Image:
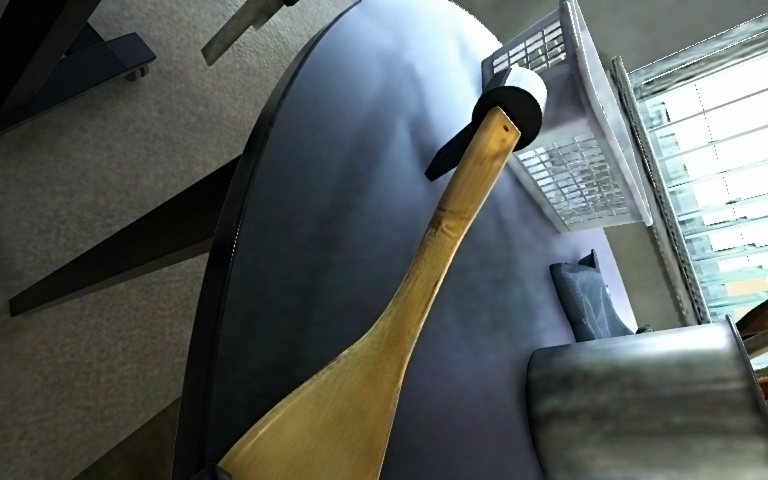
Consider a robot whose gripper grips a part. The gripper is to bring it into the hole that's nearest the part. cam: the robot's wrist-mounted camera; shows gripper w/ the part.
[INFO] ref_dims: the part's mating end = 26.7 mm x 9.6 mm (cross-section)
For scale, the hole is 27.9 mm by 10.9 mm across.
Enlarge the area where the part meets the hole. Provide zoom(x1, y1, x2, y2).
zoom(430, 70, 560, 200)
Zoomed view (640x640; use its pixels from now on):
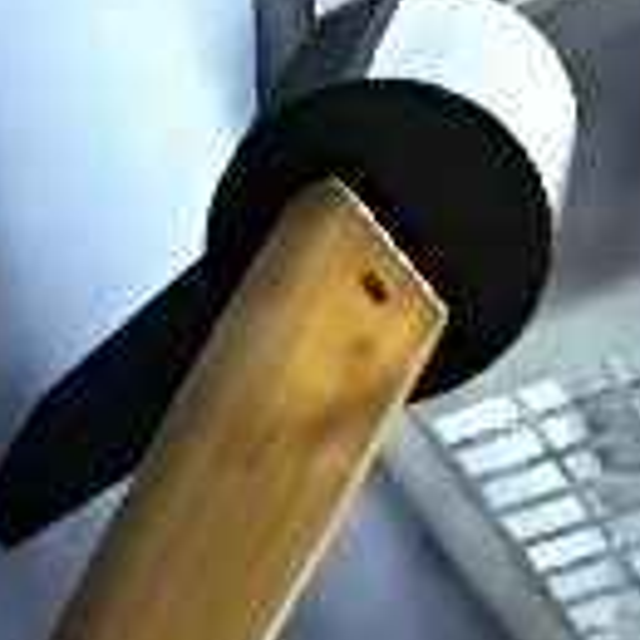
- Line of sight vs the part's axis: 31 degrees
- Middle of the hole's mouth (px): [373, 251]
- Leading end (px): [371, 254]

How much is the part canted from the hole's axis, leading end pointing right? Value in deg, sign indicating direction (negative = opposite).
4

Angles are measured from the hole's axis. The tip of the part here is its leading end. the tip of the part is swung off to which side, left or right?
right
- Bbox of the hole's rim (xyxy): [277, 147, 469, 351]
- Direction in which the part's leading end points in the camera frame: [0.43, -0.66, 0.62]
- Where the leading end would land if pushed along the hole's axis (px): [372, 251]

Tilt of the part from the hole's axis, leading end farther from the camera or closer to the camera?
Closer

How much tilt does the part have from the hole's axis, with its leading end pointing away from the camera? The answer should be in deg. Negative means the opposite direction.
-10

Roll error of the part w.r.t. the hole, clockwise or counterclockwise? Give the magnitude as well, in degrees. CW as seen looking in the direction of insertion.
1 degree clockwise
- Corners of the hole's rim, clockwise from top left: [277, 197], [342, 147], [469, 305], [402, 351]
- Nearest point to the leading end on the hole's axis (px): [371, 254]
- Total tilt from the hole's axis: 10 degrees
